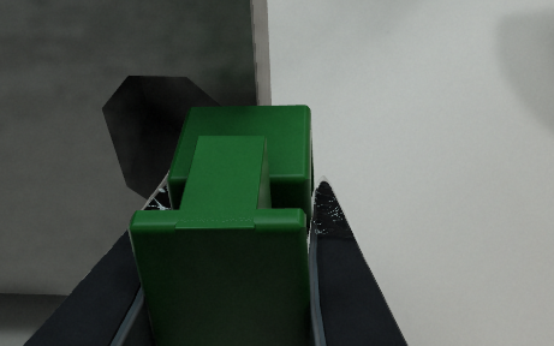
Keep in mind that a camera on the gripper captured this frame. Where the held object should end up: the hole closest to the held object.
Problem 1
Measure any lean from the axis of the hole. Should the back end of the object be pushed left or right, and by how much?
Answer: Right, 2°
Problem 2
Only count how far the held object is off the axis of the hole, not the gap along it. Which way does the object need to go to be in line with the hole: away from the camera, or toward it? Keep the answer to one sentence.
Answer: It needs to go away from the camera.
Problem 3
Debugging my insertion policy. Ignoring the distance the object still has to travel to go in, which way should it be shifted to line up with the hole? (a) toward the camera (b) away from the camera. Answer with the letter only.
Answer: b
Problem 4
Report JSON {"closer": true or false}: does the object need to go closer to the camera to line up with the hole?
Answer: {"closer": false}
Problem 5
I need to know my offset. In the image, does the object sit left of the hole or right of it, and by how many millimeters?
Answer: Right of it, 15.7 mm
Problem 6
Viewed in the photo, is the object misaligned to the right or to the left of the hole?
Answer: Right
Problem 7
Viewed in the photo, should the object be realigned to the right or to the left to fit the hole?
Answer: Left
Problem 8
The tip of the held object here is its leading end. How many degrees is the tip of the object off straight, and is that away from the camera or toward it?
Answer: 13°, away from the camera
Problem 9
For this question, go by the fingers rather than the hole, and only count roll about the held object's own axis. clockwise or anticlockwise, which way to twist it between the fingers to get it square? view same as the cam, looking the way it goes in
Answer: clockwise
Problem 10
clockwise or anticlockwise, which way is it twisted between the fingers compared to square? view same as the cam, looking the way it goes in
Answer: anticlockwise
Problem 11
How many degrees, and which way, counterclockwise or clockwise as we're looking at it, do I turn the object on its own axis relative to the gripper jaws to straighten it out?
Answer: 3 degrees clockwise
